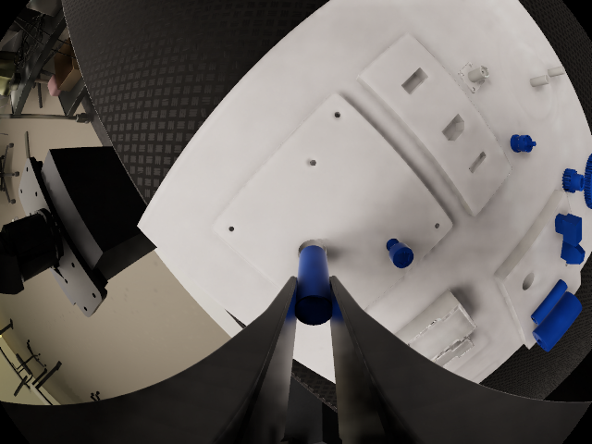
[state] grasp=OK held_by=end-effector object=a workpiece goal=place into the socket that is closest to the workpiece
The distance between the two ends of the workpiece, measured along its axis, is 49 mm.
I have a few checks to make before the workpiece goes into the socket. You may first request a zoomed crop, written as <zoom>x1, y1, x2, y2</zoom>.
<zoom>270, 200, 380, 310</zoom>
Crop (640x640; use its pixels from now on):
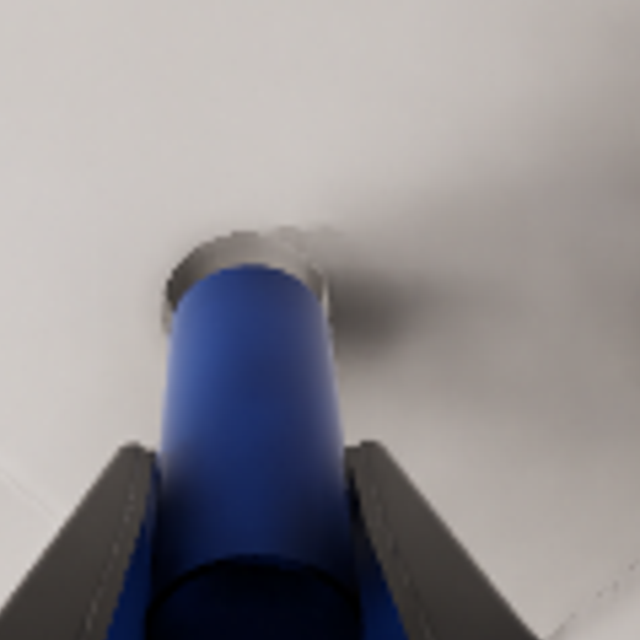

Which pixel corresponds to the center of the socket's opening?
(245, 312)

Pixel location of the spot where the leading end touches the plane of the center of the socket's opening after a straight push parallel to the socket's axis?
(249, 316)

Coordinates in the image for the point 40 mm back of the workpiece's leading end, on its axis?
(253, 575)

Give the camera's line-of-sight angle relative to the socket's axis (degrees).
22 deg

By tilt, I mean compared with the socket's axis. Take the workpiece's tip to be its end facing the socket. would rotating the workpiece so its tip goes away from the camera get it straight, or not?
yes

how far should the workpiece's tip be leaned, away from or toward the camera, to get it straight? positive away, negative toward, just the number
+3°

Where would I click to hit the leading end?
(249, 335)

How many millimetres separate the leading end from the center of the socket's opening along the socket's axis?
5.0 mm

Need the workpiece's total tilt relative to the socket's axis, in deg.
3 deg
